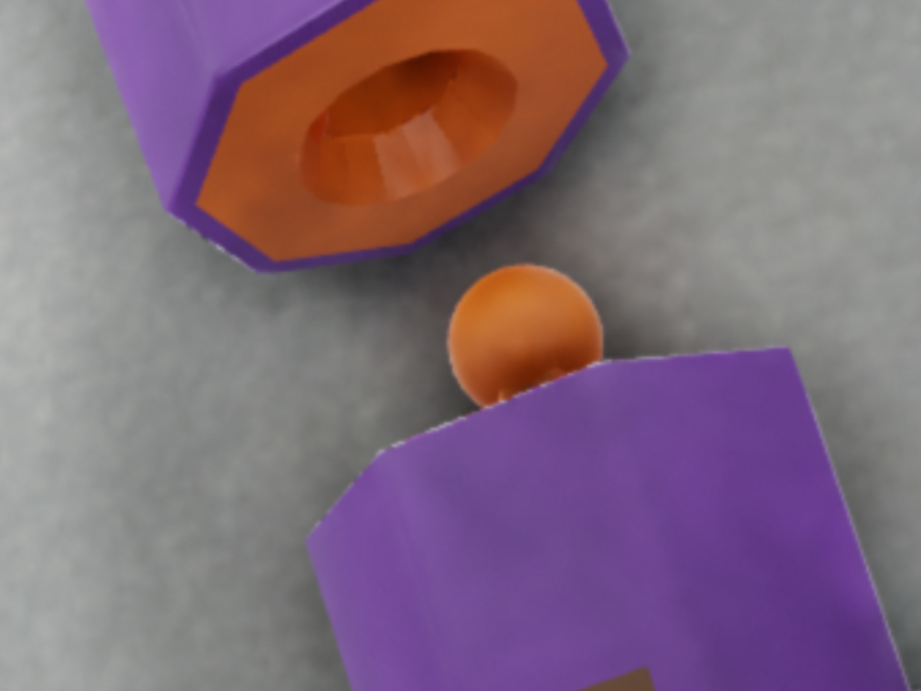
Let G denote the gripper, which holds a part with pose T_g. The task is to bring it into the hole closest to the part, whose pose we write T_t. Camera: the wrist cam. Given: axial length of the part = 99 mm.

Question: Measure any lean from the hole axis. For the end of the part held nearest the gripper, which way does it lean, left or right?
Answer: left
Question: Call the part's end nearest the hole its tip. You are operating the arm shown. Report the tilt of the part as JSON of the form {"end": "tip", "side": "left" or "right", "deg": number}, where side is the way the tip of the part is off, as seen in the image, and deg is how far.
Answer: {"end": "tip", "side": "right", "deg": 8}
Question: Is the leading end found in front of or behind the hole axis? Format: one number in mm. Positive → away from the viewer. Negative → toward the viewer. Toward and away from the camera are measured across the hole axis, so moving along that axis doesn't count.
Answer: 1.7
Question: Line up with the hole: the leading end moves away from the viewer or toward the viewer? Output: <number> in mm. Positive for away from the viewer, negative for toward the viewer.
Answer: -1.7
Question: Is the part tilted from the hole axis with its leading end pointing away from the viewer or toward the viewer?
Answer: away
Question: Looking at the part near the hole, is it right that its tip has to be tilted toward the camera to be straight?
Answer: Yes
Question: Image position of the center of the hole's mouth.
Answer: x=408, y=130
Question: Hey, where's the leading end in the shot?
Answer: x=503, y=275
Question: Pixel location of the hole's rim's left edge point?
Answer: x=306, y=182
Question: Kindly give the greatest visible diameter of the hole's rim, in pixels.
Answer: 229
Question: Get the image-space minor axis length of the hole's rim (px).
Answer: 119
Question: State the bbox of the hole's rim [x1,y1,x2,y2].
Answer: [301, 52, 512, 201]
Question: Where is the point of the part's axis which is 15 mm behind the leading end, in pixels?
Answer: x=566, y=466
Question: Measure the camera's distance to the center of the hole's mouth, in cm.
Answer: 10.3 cm
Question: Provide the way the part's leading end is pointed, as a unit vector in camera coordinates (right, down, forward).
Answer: [-0.30, -0.92, 0.26]
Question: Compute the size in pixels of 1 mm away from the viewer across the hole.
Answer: 7.2
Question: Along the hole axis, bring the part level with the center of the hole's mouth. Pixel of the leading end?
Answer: x=431, y=132
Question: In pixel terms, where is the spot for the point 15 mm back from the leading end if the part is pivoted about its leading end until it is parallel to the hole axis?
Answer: x=593, y=456
